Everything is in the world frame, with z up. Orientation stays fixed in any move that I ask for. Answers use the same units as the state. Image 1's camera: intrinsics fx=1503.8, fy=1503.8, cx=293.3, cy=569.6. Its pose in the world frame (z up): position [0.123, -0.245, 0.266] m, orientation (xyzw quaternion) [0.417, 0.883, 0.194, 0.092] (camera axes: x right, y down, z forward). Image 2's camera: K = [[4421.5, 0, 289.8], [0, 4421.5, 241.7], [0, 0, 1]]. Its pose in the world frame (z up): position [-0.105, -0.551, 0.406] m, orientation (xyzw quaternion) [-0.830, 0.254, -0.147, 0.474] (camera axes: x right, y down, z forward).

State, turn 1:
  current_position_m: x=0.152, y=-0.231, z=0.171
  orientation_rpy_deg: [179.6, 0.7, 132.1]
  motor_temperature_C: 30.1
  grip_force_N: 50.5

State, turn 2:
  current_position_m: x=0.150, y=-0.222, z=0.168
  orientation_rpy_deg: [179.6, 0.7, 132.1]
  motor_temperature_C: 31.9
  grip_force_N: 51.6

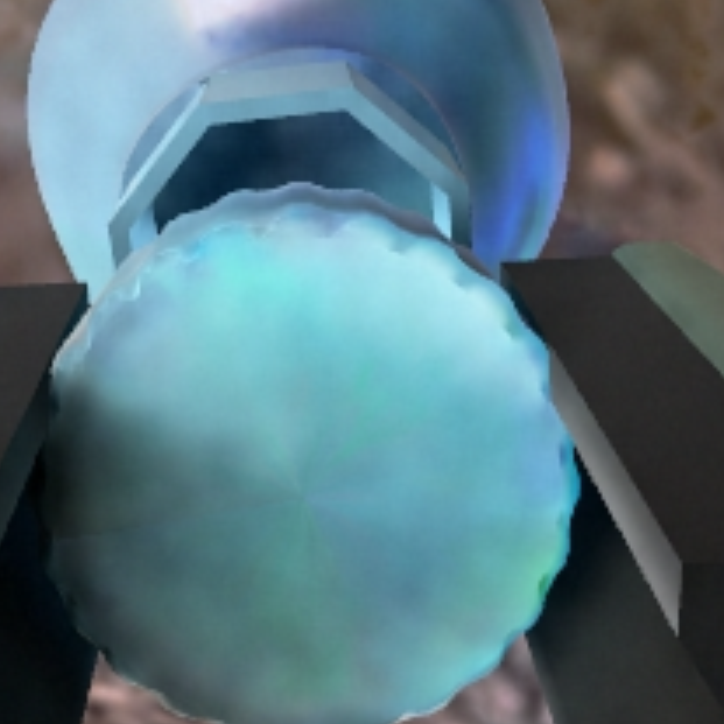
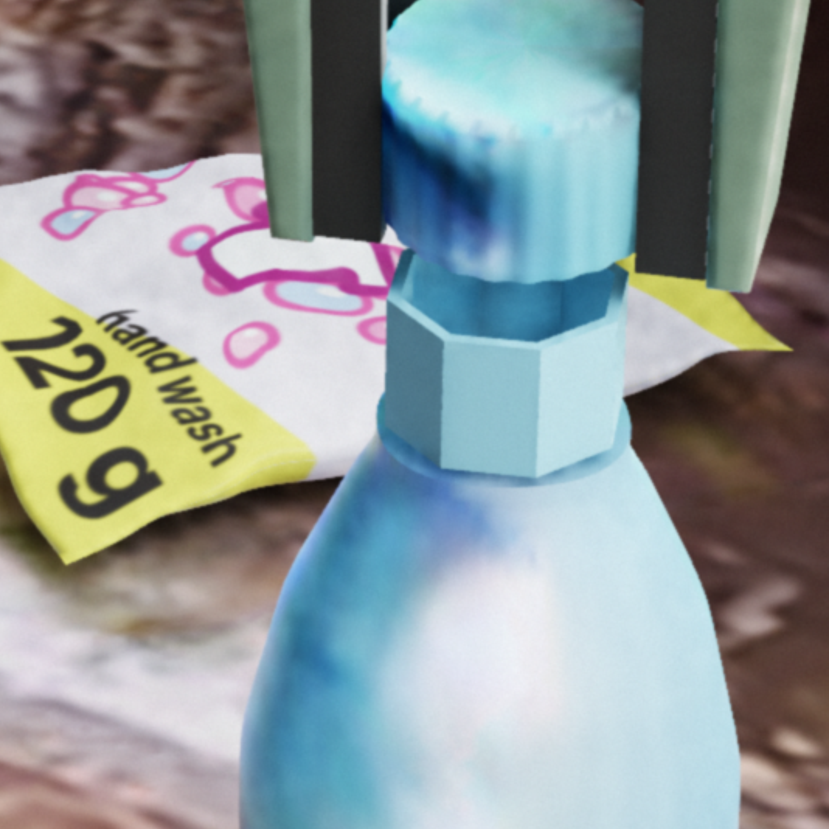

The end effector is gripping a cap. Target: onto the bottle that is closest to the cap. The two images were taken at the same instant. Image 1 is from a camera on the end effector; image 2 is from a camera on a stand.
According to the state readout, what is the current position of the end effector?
x=0.150, y=-0.222, z=0.168
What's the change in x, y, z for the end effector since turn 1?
x=-0.002, y=0.009, z=-0.003
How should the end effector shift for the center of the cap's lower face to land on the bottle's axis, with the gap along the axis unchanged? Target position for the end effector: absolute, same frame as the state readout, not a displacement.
x=0.144, y=-0.228, z=0.168
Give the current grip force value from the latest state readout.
51.6 N
